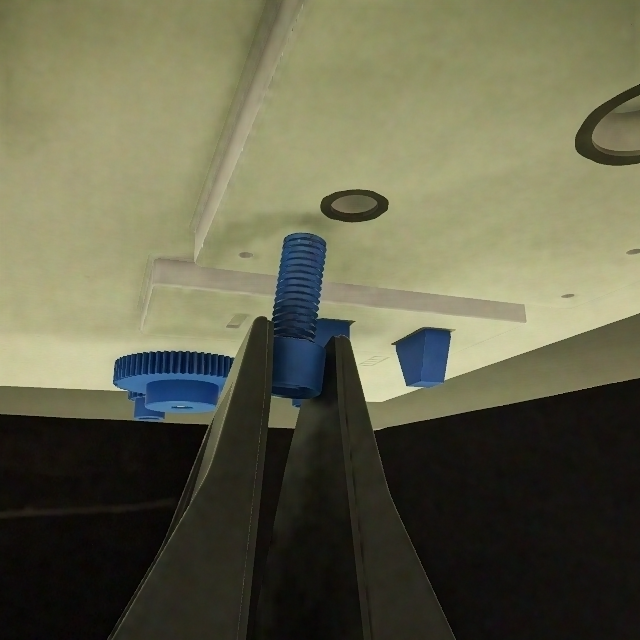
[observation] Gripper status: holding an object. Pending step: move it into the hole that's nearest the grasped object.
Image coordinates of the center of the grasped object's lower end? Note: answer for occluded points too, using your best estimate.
(305, 242)
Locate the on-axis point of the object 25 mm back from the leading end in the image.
(288, 372)
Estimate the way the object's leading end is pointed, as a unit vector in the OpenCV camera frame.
[0.11, -0.94, 0.31]
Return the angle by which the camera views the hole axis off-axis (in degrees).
62.1°
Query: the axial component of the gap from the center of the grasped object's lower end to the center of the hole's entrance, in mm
6.1 mm
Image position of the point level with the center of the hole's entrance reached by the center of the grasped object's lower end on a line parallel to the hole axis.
(305, 213)
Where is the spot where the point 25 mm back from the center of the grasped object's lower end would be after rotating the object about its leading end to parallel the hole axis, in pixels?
(306, 374)
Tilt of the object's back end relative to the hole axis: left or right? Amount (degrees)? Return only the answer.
left, 7.1°
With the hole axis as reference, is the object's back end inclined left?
yes
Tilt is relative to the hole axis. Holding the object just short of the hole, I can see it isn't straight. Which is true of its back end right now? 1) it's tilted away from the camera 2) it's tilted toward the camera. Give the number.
2
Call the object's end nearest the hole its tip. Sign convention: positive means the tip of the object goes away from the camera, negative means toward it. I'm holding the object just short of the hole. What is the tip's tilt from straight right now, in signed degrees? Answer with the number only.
1.6
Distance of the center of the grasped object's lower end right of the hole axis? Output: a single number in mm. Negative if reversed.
-9.3
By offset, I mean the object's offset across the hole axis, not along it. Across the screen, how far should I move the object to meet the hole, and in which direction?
9.3 mm to the right
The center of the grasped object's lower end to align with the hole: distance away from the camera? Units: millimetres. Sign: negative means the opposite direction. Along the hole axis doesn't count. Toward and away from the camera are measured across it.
-2.0
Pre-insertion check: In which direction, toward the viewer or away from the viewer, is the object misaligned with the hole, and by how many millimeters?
Away from the viewer, 2.0 mm
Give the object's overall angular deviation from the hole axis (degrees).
7.3°
